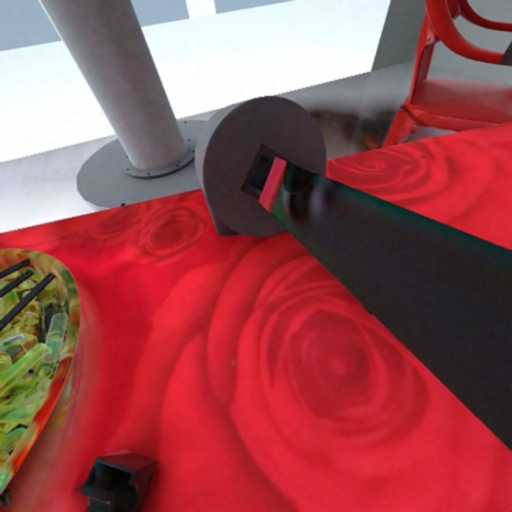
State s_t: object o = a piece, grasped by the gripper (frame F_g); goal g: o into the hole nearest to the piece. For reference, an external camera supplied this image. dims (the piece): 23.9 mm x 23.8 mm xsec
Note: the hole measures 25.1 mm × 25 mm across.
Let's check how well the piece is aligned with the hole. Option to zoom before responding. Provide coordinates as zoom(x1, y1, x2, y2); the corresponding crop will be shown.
zoom(190, 40, 450, 300)
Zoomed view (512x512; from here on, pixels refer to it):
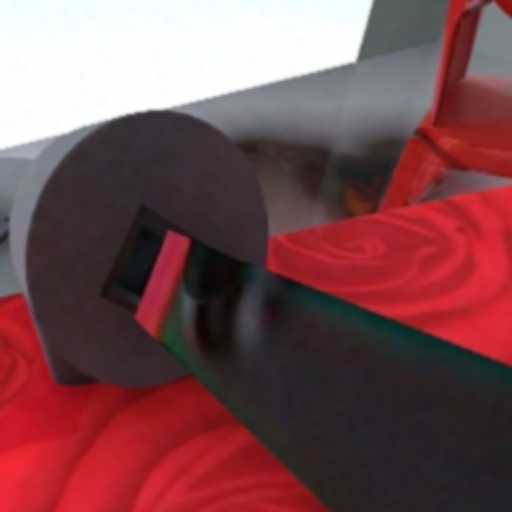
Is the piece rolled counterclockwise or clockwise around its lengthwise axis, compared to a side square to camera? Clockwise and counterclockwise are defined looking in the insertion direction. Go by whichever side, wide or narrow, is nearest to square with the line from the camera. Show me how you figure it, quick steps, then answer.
Across its leading end, its midline runs from [170, 329] to [205, 246]
Square to the camera, that would run from [164, 327] to [211, 249]
So it's rolled about 10° counterclockwise
Answer: counterclockwise
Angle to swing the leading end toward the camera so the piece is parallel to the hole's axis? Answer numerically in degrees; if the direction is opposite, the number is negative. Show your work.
If it were straight, the piece would be seen about 30° from end-on
It's seen about 31° from end-on
Its tail end leans 31 - 30 = 1° away from the camera, so its leading end points toward the camera
Answer: -1
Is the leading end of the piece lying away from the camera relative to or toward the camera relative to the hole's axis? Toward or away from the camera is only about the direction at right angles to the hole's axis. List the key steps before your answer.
Leading end at [187, 289], hole at [157, 272]
Gap along the axis ≈ 29.3 mm
Pushed straight in, it lands at [149, 267]
Its miss has a component of 9.4 px toward the camera
Scale that way ≈ 2.7 px/mm
Offset = 9.4 / 2.7 = 3.5 mm
Answer: toward
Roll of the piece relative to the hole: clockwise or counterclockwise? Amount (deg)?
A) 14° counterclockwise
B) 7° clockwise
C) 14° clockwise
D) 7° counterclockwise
D
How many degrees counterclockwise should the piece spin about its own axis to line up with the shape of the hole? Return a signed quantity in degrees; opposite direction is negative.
-7
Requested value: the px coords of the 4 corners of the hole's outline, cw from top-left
[144, 217], [203, 253], [168, 319], [109, 291]
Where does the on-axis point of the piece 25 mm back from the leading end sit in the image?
[234, 319]
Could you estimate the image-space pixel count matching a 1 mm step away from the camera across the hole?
2.7
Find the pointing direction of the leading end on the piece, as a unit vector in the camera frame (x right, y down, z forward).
[-0.32, -0.53, 0.78]
